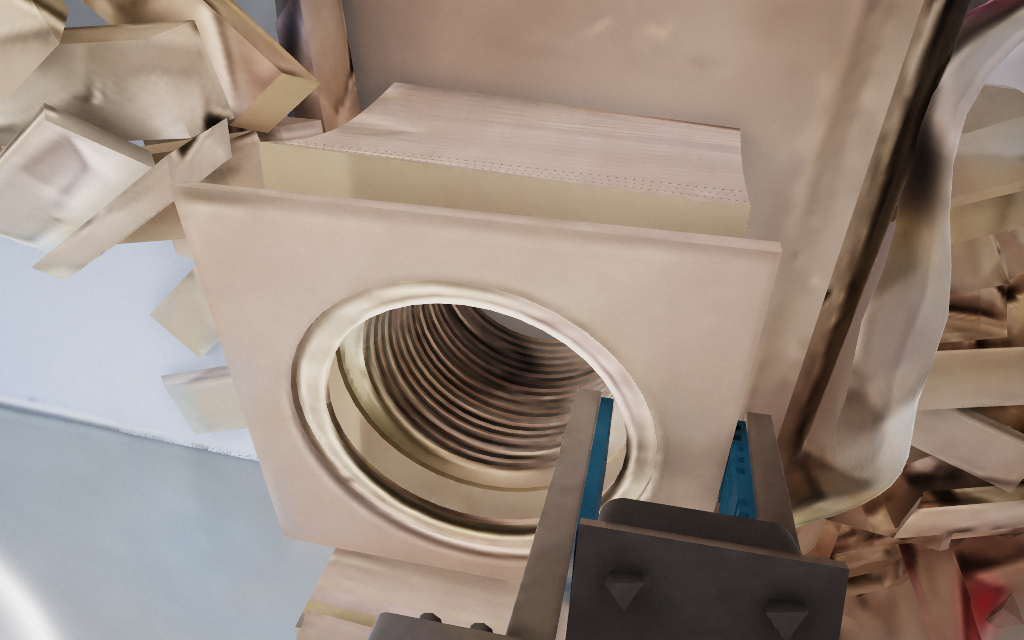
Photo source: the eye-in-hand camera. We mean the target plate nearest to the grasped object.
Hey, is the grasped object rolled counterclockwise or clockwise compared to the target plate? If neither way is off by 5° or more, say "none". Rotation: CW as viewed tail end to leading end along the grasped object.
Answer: none

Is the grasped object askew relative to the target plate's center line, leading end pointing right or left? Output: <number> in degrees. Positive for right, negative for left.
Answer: -2

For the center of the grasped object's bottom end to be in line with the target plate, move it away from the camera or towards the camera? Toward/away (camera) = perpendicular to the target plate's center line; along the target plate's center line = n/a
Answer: Away

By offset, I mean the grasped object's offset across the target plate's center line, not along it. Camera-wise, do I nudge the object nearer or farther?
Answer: farther

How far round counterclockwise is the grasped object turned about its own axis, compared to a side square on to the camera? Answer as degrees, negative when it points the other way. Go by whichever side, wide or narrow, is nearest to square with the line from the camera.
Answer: 16

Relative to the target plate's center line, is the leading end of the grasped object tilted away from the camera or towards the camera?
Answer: Towards

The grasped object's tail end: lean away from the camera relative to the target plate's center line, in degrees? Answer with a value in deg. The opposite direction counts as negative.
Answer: 6

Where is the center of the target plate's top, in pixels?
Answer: (484, 375)

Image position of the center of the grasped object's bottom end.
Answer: (473, 421)

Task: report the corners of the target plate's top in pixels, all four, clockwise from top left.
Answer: (256, 140), (753, 205), (666, 562), (305, 487)

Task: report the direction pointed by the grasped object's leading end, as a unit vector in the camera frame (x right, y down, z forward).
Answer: [0.21, -0.62, 0.76]

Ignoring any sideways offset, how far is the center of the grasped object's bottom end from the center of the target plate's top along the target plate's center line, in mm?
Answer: 28.2 mm

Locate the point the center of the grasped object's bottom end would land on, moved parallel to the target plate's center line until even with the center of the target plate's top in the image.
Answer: (499, 358)

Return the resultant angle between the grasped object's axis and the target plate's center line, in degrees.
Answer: 6
